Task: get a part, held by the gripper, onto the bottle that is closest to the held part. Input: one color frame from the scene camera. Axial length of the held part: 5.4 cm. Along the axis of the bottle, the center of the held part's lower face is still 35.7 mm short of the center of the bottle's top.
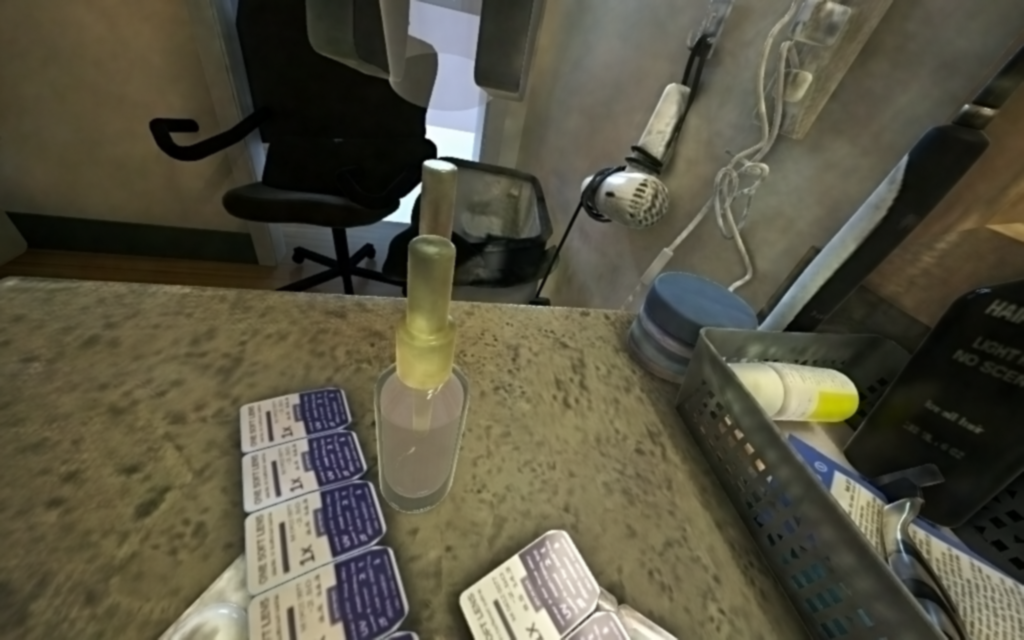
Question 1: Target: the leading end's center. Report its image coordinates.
(444, 80)
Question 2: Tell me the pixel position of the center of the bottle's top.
(432, 244)
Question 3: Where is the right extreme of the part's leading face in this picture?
(497, 86)
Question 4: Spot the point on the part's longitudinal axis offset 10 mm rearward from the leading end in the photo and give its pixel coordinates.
(442, 20)
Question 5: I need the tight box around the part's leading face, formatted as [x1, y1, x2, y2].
[388, 53, 497, 111]
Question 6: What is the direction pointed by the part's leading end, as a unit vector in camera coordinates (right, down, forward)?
[-0.14, 0.50, 0.86]
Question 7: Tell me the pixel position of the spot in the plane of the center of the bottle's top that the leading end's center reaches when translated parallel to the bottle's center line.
(434, 239)
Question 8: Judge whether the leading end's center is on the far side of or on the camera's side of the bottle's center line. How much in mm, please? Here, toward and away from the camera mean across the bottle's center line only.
Far side, 3 mm
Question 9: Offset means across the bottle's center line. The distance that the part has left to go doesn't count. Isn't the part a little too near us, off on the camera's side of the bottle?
No
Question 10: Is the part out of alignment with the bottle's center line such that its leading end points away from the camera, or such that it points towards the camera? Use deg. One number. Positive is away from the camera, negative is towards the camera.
20
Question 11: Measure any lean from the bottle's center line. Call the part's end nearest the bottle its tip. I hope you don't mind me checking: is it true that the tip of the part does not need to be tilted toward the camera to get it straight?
No
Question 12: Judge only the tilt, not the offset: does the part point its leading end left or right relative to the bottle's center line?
Right
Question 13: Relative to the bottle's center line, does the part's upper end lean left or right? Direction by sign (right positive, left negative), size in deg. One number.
-5
